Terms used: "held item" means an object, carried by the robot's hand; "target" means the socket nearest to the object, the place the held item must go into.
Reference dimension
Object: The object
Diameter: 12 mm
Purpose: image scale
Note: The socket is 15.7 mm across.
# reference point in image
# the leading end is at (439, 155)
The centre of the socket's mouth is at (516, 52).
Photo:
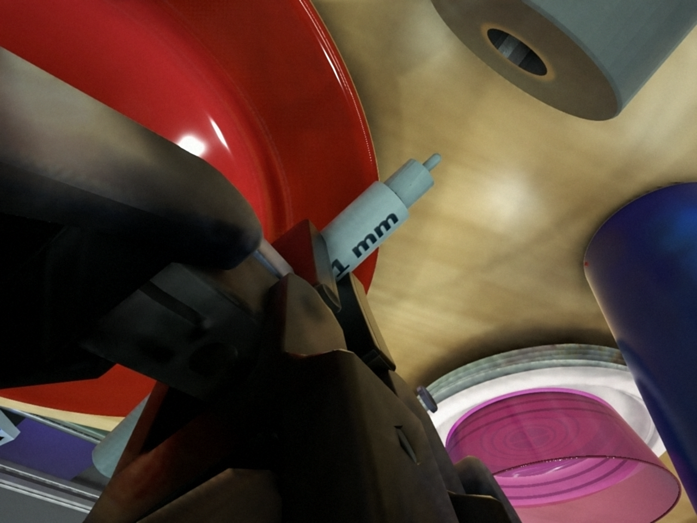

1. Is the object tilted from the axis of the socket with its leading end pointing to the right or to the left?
right
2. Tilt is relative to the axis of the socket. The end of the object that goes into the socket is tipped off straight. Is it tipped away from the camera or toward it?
away
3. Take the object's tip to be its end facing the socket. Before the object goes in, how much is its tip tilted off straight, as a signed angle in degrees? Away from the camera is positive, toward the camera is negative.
+23°
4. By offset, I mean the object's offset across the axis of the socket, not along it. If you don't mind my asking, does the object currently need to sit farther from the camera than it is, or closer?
closer
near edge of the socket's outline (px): (523, 43)
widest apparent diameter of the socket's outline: 73 px
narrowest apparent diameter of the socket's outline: 22 px
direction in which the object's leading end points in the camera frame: [0.73, -0.68, 0.11]
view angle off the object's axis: 66°
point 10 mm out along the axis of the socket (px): (485, 93)
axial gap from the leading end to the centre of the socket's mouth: 26.2 mm
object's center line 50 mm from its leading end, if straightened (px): (324, 306)
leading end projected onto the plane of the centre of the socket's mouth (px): (512, 59)
